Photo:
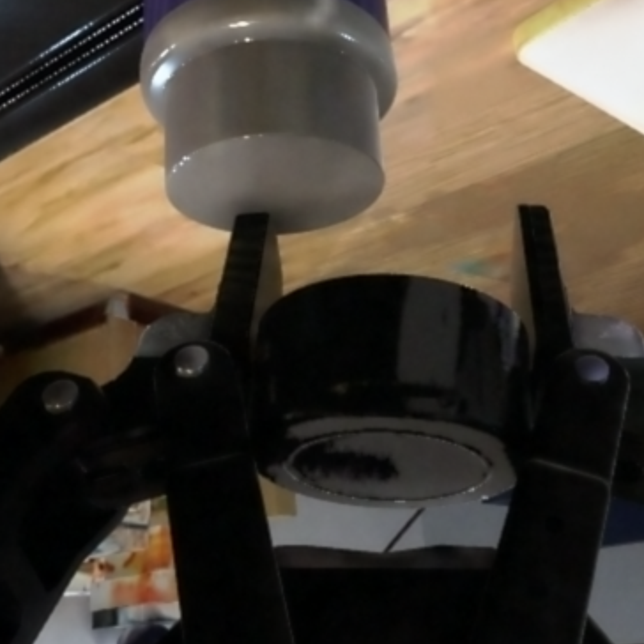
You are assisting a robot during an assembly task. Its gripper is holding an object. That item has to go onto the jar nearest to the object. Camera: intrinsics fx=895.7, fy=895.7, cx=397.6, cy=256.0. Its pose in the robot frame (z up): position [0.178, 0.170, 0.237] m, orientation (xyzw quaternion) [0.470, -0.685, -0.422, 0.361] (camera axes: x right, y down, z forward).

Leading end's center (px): (393, 342)
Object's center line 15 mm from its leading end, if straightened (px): (401, 432)
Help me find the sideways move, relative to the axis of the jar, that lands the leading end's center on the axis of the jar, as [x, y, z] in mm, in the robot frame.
[5.9, 16.8, 0.0]
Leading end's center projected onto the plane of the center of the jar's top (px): (377, 183)
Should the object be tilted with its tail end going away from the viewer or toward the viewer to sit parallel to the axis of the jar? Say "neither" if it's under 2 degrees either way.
Away
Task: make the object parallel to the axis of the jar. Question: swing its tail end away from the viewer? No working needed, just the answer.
Yes
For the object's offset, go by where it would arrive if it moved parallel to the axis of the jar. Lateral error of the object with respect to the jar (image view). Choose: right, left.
Right
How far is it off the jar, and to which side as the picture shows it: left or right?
18 mm to the right
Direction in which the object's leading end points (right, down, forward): [0.03, -0.84, 0.54]
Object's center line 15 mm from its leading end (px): (389, 427)
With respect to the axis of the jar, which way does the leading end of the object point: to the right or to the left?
Right
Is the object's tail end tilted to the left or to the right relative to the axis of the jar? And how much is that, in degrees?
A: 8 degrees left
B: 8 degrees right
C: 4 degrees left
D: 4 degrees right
A
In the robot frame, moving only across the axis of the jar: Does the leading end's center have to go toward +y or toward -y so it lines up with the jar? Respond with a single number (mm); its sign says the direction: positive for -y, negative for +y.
-17
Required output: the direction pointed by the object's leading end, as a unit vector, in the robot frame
[-0.21, -0.07, -0.98]
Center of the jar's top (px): (277, 190)
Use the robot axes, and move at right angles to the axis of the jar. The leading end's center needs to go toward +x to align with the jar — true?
Yes
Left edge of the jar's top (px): (165, 198)
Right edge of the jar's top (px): (386, 183)
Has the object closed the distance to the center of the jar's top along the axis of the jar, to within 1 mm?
No
